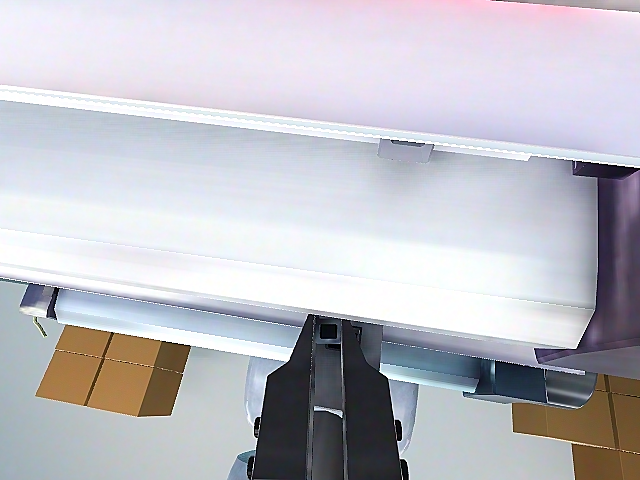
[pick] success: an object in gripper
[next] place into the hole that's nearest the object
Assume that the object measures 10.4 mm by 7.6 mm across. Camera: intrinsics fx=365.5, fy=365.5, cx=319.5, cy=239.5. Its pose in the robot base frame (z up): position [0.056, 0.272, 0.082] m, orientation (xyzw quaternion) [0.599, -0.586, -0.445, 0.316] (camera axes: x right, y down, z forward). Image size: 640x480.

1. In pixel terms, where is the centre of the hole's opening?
[343, 337]

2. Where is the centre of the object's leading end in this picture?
[328, 335]

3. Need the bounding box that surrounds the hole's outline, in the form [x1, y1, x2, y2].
[327, 323, 359, 352]

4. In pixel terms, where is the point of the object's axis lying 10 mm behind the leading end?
[328, 322]

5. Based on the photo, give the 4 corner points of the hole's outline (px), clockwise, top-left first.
[330, 323], [359, 328], [357, 352], [327, 347]

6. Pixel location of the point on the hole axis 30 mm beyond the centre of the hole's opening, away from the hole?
[347, 323]

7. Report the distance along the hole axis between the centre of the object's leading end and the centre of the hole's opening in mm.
Hard to tell when looking along the axis: roughly 1 to 18 mm. A side view would help.

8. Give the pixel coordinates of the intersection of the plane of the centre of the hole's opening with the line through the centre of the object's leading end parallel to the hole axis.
[328, 339]

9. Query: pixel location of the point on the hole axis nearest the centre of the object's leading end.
[344, 333]

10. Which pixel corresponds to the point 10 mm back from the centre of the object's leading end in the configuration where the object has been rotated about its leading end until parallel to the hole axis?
[328, 330]

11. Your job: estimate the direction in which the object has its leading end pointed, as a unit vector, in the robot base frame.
[-0.95, 0.00, 0.31]

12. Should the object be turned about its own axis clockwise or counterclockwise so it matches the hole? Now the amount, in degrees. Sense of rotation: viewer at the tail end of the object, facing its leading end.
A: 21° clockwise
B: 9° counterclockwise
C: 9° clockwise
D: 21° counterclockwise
C

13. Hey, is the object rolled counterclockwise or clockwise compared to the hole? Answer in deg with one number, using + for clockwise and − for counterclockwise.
-9

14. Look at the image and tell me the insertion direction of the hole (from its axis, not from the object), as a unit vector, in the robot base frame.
[-1.00, 0.07, 0.00]

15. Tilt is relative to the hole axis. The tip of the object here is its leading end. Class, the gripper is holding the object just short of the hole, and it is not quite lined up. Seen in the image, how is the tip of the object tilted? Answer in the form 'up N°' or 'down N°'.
down 18°

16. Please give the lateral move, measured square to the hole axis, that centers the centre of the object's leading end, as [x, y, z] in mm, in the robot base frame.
[-0.4, -6.1, -1.8]

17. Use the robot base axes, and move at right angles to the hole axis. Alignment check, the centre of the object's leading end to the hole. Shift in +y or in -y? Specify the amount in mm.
-y, 6.1 mm

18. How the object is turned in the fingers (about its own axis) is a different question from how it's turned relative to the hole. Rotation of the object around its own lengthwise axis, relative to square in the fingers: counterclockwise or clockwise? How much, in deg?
0°

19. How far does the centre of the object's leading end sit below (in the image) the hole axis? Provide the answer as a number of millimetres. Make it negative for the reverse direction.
+0.8
